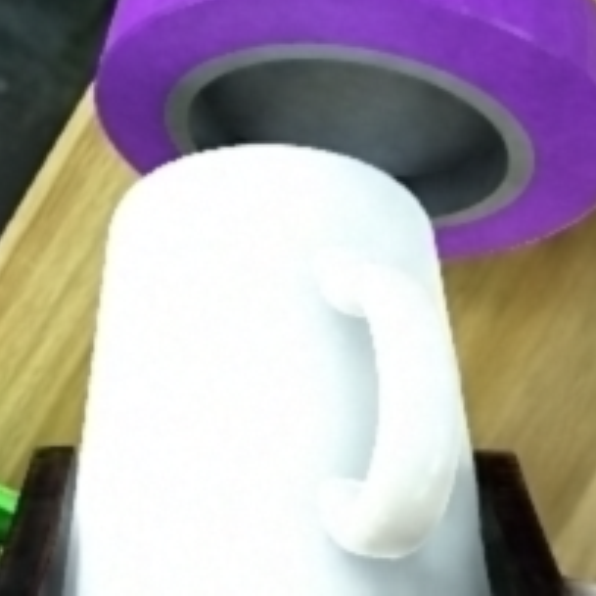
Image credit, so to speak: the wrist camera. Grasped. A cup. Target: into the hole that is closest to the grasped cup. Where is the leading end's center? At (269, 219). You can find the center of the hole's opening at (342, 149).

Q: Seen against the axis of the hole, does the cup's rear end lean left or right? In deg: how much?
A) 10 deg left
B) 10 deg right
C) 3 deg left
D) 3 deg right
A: B
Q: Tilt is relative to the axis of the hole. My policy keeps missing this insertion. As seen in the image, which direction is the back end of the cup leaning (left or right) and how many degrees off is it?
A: Right, 10 degrees
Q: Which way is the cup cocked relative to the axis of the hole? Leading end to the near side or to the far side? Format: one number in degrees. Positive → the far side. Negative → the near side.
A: 6
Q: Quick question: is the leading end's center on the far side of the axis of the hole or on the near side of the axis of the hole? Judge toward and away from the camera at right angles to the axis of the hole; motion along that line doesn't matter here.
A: far side
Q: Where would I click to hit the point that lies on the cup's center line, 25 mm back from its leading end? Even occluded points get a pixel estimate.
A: (272, 330)
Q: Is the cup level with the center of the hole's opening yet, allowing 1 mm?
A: no
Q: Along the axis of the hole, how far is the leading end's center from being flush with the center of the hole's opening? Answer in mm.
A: 16.0 mm
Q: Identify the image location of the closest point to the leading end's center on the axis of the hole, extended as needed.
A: (334, 216)
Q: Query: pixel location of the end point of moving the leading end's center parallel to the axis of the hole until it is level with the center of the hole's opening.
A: (280, 154)
